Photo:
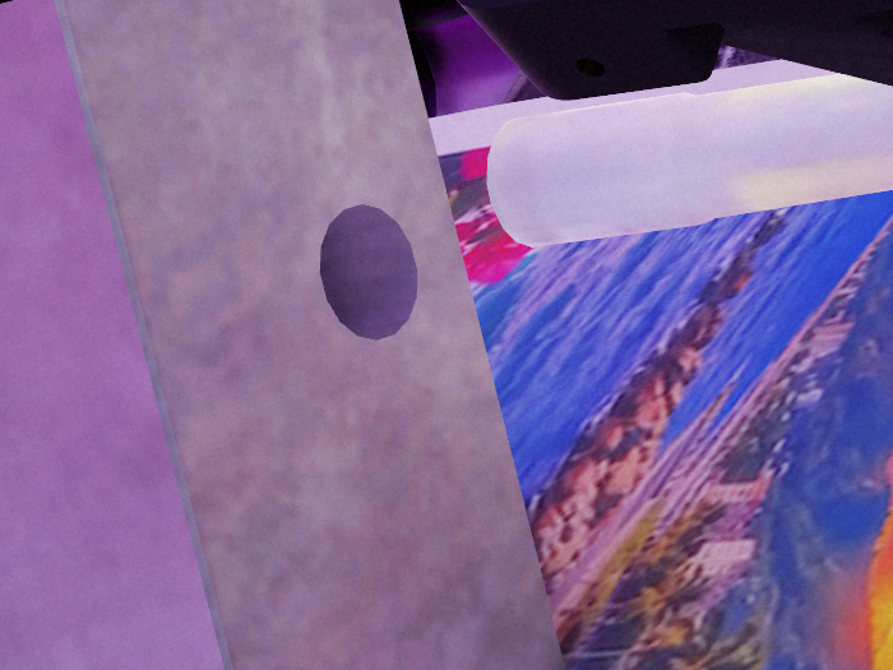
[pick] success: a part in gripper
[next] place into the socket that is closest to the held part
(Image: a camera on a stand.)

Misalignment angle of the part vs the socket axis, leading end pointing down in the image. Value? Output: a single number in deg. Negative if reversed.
-2
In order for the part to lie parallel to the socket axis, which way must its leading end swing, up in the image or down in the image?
down
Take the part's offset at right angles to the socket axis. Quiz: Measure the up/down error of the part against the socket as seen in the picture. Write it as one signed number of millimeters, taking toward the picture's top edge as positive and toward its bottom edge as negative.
+6.3 mm
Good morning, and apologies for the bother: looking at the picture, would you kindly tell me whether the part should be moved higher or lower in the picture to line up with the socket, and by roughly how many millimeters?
Lower, by 6.3 mm
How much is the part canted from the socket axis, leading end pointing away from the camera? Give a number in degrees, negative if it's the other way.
-7
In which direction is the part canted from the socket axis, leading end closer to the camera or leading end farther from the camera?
closer
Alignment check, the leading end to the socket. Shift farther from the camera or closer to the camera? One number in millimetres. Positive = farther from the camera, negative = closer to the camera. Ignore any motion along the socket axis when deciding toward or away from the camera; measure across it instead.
-1.9
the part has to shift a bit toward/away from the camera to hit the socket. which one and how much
toward, 1.9 mm
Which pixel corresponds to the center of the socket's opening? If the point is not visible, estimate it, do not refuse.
[369, 272]
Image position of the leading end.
[517, 183]
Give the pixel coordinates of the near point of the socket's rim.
[320, 281]
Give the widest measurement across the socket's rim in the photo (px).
137 px
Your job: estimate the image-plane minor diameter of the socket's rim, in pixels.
95 px
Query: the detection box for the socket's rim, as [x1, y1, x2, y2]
[320, 204, 417, 340]
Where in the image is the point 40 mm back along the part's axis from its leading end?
[832, 135]
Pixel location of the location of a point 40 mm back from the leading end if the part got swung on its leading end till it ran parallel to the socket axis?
[802, 126]
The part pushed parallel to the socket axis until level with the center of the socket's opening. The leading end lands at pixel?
[370, 213]
